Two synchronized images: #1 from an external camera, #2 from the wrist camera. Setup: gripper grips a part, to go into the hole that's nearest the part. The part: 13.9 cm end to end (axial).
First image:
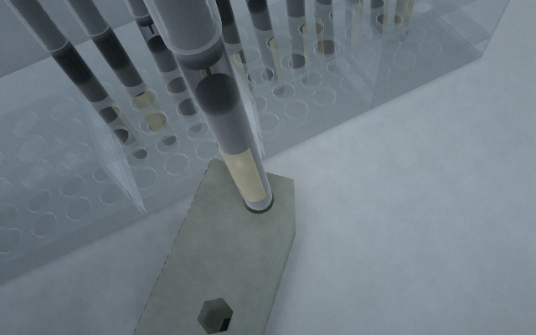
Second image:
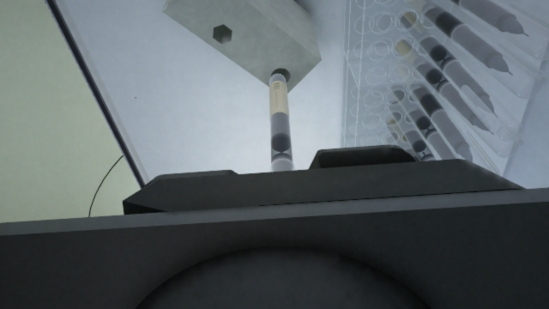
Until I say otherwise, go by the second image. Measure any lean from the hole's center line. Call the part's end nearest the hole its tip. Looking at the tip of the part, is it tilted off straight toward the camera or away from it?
Away

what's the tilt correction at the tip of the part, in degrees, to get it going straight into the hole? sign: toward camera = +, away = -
+4°

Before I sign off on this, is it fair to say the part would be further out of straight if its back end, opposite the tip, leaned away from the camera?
No

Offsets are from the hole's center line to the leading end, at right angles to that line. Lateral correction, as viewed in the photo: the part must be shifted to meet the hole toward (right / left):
Right

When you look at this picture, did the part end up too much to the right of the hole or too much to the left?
left
